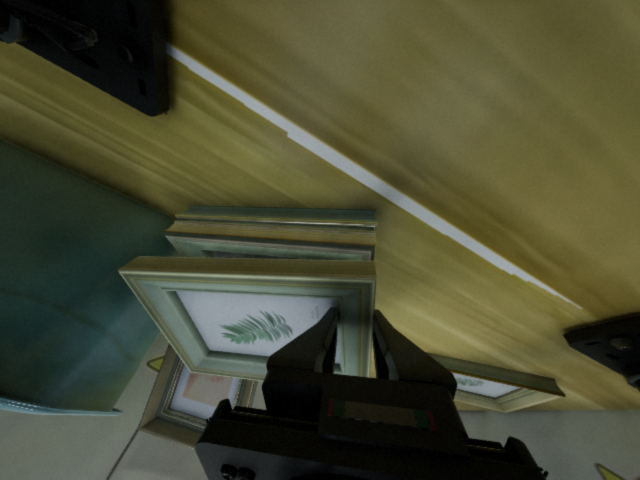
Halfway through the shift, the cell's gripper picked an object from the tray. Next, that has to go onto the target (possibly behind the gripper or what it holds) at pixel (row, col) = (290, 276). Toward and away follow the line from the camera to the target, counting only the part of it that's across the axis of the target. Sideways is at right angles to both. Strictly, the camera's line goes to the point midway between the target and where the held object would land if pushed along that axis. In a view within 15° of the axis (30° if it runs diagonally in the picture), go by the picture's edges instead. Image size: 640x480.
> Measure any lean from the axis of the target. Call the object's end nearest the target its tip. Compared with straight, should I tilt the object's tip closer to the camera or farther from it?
Closer to the camera.

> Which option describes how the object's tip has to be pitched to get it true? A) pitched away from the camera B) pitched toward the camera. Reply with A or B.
B
